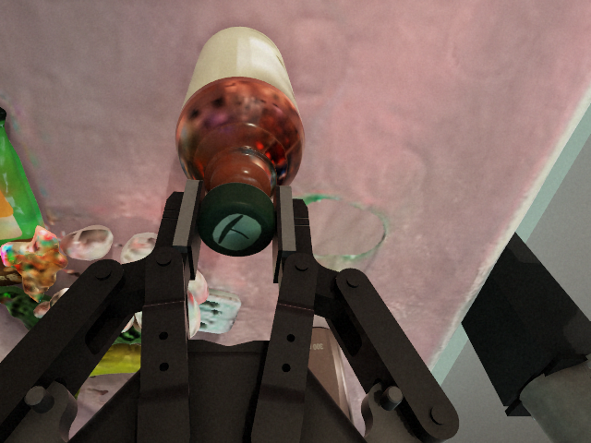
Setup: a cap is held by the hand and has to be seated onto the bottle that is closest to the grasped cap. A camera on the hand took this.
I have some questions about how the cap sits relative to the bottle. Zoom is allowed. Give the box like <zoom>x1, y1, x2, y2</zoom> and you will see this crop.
<zoom>180, 140, 290, 250</zoom>
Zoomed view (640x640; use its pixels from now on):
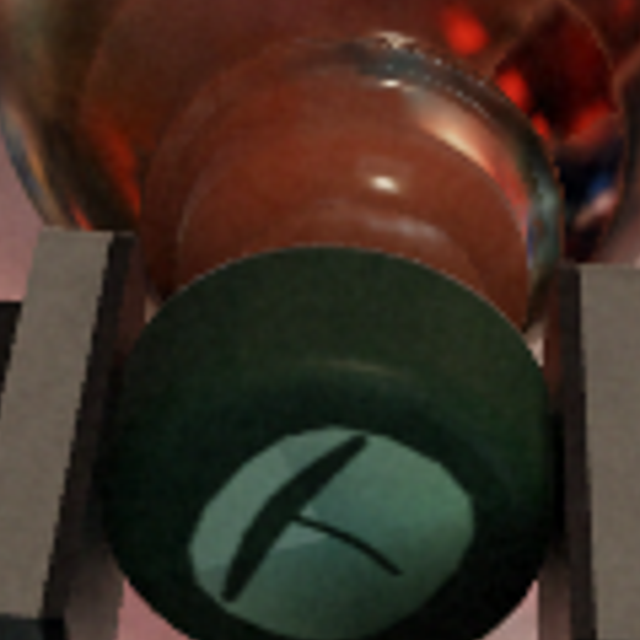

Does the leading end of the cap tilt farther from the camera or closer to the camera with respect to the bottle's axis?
Closer

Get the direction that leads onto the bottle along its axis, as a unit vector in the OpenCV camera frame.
[-0.09, -0.60, 0.79]

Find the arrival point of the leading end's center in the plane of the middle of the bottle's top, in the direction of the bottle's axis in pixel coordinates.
[342, 388]

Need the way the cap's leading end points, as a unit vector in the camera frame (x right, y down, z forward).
[-0.07, -0.63, 0.77]

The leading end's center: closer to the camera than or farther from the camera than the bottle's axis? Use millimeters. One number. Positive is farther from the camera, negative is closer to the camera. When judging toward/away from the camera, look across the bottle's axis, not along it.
+5

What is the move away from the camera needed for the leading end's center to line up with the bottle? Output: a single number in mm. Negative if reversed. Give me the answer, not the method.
-5

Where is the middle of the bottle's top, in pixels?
[351, 331]

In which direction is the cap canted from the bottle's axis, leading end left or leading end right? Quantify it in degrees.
Right, 1°

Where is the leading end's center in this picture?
[342, 402]
